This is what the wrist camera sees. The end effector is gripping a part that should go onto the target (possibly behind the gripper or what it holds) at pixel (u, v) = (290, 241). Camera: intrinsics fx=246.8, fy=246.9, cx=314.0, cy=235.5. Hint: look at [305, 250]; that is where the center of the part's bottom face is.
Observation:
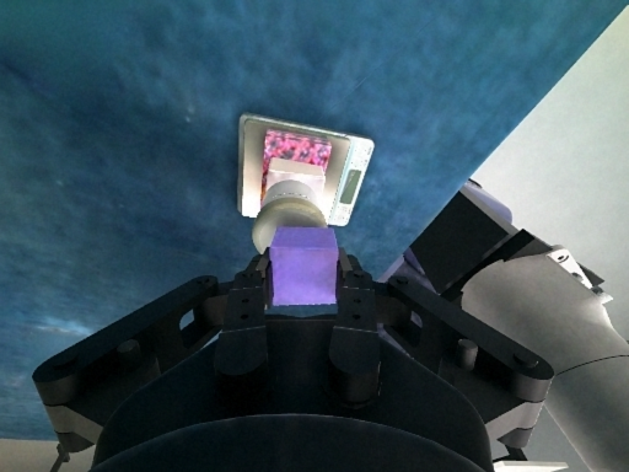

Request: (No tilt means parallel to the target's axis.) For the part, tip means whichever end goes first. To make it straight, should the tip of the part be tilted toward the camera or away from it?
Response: The tip should be tilted 15° toward the camera.
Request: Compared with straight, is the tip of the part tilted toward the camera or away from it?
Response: The tip is tilted 15° away from the camera.
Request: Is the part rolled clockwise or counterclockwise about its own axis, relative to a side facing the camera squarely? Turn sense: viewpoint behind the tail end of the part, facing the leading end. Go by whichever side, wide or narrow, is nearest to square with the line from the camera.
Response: Counterclockwise
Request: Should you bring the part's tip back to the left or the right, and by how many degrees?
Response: The left, 3°
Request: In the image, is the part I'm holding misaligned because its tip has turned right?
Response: Yes
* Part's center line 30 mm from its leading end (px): [304, 273]
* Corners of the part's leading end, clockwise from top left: [276, 226], [334, 225], [332, 273], [279, 274]
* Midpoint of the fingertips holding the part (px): [305, 265]
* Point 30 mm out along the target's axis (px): [290, 271]
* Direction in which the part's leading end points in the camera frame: [-0.02, -0.38, 0.92]
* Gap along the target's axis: 10.5 mm
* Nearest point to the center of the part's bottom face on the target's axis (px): [290, 250]
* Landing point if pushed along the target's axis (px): [304, 241]
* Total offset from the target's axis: 10.0 mm
